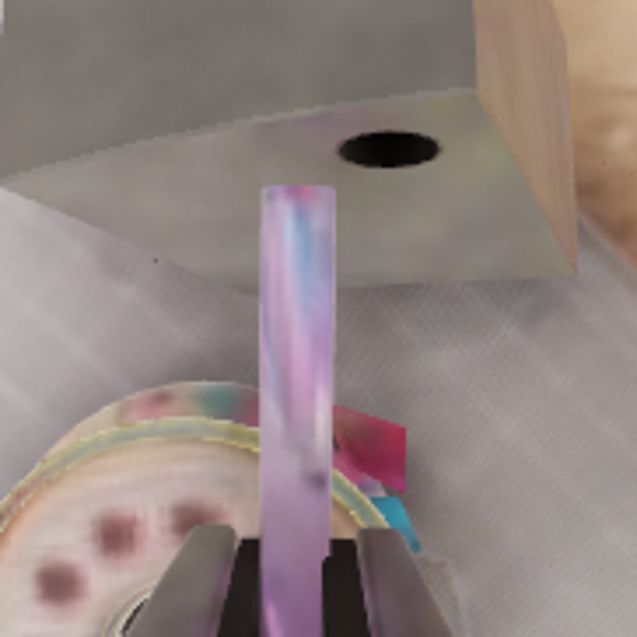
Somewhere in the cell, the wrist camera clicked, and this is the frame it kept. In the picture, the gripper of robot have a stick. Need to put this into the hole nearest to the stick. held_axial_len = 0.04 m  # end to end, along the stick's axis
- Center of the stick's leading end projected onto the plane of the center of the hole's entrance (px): (298, 138)
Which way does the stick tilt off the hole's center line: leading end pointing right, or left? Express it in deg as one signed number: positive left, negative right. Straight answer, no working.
-1
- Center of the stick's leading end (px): (298, 187)
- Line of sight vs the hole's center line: 67°
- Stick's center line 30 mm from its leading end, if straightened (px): (298, 555)
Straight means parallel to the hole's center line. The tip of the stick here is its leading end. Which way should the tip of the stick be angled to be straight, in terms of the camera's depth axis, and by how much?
Away from the camera, 14°
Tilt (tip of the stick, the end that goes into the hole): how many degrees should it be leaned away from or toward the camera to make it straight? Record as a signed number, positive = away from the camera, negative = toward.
14°
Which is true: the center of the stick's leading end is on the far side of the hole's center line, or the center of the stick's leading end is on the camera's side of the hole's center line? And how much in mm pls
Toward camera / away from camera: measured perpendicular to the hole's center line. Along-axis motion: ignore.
Camera's side, 3 mm
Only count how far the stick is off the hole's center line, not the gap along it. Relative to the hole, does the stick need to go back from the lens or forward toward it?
Back from the lens, 3 mm.
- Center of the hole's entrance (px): (389, 150)
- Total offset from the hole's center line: 8 mm
